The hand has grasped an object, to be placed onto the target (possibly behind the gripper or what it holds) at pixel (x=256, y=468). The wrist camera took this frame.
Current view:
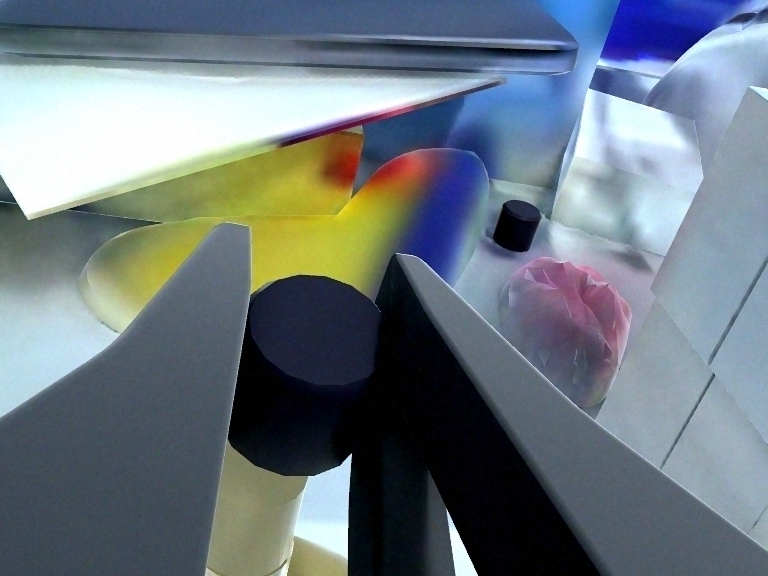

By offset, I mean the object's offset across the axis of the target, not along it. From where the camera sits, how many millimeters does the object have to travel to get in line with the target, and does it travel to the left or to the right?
2.4 mm, to the left
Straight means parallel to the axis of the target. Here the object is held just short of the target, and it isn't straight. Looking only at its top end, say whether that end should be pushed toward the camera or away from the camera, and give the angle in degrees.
Away from the camera, 12.6°
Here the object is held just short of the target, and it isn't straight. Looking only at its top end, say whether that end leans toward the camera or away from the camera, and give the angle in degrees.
Toward the camera, 12.6°
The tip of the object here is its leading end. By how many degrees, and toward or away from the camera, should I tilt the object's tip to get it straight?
12.6 degrees, toward the camera.
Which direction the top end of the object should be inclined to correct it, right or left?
It should be inclined to the left.
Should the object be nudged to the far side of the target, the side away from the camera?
Yes
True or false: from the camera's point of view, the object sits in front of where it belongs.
True
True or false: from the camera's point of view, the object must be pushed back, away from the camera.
True
